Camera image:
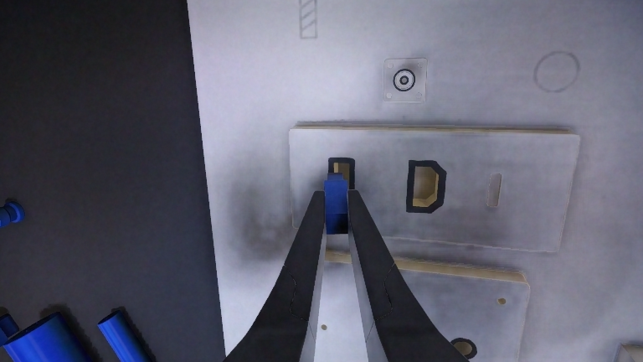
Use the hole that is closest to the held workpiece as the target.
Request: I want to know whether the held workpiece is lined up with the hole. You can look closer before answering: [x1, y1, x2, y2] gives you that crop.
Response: [280, 120, 390, 230]
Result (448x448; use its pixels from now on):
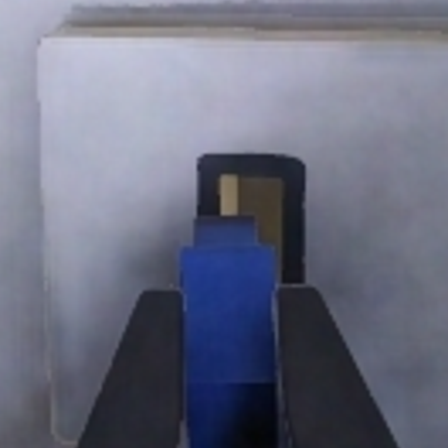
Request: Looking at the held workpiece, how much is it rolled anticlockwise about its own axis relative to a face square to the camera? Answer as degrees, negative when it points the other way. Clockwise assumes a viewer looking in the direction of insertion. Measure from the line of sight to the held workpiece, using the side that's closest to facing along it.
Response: -2
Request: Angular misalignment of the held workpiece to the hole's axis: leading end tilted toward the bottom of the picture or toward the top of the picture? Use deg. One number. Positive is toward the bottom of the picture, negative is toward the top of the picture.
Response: -12
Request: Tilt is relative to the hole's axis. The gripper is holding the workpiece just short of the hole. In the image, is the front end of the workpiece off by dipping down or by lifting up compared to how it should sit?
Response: up
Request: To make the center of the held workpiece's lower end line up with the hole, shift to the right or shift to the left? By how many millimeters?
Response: right, 2.0 mm
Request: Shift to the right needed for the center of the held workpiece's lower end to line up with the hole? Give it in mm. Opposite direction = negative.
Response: 2.0
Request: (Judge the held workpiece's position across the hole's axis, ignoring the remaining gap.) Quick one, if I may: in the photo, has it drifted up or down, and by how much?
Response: Down, 2.4 mm
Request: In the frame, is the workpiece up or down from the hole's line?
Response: It's down from the line in the frame.
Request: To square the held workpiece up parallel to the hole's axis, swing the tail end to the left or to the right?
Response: left
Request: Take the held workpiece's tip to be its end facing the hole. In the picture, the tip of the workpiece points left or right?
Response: left
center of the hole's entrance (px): [250, 260]
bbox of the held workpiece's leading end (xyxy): [194, 214, 256, 359]
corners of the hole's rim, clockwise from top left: [217, 174], [284, 177], [282, 344], [217, 339]
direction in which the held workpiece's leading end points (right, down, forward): [0.01, -0.48, 0.88]
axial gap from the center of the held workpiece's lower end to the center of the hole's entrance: 3.3 mm
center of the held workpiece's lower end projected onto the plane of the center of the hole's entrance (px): [232, 279]
